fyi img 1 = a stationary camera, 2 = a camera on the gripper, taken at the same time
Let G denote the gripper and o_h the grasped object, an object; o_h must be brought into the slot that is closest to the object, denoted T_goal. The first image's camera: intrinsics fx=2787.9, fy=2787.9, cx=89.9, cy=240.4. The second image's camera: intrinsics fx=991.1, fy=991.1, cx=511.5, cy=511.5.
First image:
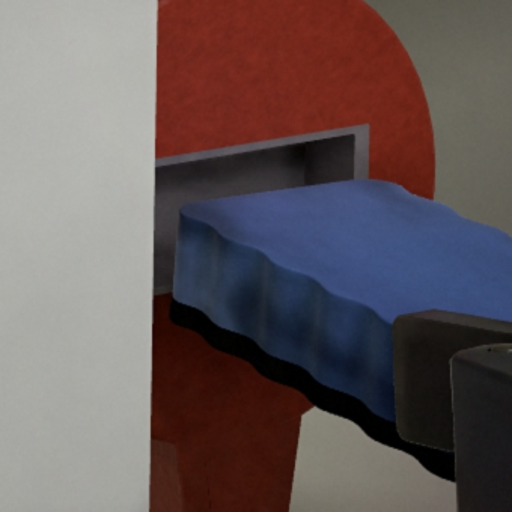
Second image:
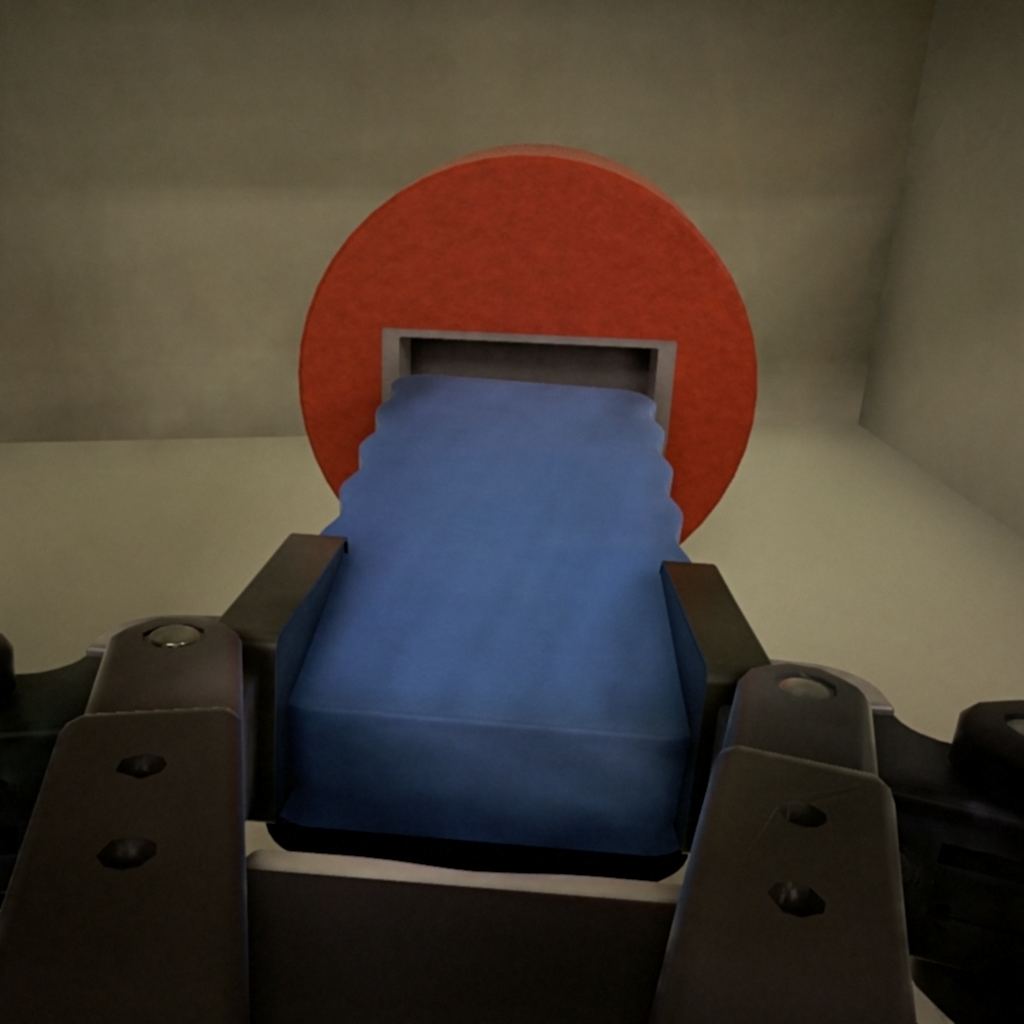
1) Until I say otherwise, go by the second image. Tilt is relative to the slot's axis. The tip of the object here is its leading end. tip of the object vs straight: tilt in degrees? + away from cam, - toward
-3°
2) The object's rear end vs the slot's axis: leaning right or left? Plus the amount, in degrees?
right, 1°
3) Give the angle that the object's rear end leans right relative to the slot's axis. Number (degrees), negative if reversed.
1
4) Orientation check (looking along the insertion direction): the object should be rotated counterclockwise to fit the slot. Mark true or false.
True
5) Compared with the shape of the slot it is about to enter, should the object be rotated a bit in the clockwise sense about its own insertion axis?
No
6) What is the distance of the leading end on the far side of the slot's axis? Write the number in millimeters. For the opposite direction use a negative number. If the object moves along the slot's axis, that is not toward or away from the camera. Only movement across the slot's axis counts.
4
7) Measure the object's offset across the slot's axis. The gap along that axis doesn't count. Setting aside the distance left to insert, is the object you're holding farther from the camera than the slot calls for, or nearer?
Farther
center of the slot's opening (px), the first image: x=243, y=211
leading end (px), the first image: x=266, y=243
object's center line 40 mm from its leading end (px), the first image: x=392, y=307
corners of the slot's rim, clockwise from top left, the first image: x=128, y=171, x=354, y=133, x=352, y=249, x=128, y=292
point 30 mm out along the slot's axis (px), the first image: x=334, y=248
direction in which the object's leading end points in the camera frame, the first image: [-0.53, -0.30, 0.79]
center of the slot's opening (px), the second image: x=525, y=398
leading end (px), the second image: x=519, y=430
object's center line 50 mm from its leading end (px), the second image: x=505, y=550
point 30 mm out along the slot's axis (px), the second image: x=518, y=447
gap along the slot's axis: 9 mm
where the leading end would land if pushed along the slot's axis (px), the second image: x=521, y=417
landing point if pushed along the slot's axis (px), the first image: x=240, y=232
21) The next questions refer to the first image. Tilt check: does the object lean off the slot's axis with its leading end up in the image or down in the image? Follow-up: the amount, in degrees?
up, 3°
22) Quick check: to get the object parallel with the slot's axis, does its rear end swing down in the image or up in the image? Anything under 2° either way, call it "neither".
up
